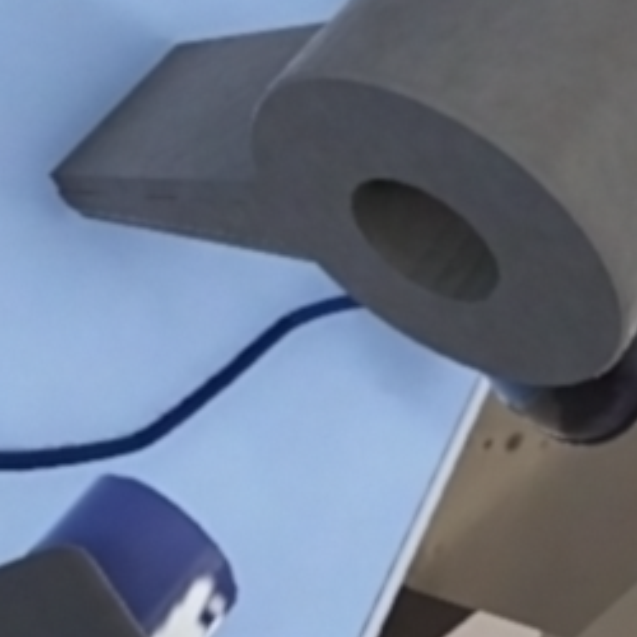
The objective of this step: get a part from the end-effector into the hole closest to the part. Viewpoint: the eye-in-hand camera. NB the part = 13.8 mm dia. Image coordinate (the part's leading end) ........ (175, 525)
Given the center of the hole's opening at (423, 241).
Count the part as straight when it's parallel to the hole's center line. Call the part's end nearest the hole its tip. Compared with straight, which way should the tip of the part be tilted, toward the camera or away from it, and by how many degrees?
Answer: Toward the camera, 8°
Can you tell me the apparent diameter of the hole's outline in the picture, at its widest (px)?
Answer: 174
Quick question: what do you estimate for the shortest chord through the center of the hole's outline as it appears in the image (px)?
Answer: 82
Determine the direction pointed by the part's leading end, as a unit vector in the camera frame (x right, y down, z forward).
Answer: [0.57, -0.59, 0.57]
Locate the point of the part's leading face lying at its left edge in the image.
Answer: (105, 464)
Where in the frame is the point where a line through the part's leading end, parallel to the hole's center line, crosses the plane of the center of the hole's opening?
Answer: (403, 225)
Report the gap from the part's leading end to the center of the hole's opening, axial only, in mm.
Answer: 32
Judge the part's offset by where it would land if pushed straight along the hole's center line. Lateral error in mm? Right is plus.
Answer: -2 mm
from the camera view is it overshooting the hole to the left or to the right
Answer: to the left
